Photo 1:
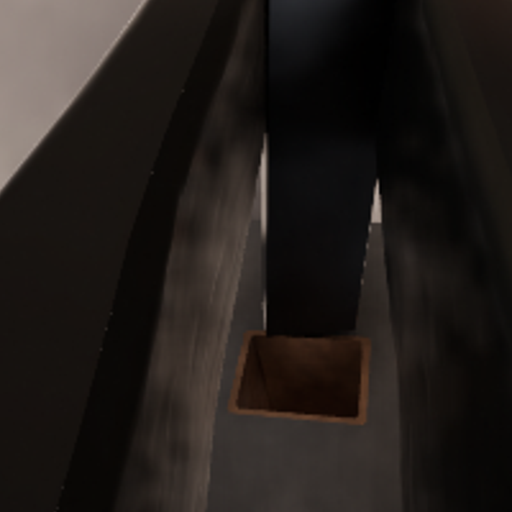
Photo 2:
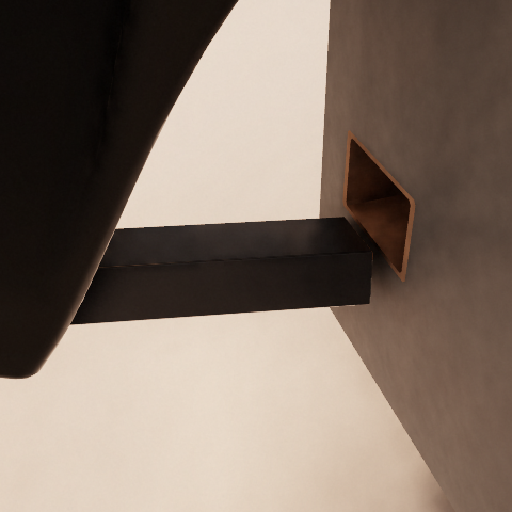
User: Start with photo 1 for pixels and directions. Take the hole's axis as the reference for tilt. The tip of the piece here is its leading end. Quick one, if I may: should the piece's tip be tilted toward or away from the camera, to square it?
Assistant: Toward
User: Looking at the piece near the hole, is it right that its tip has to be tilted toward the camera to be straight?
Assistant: Yes
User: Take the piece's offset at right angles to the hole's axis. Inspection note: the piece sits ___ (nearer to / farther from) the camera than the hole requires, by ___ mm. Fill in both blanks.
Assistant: Farther from, 8 mm
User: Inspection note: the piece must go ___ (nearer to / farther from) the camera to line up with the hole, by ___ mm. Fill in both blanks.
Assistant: Nearer to, 8 mm
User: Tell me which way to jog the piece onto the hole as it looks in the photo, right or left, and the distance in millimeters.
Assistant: Left, 3 millimeters
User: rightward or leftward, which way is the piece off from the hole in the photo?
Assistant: rightward
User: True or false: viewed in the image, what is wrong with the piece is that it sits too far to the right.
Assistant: True
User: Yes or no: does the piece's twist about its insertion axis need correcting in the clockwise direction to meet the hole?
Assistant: Yes
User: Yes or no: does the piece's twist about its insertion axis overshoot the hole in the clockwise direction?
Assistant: No
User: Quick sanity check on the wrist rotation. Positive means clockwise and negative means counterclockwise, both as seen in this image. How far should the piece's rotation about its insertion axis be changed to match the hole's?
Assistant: 15°
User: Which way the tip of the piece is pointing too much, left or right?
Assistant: It points too much to the left.
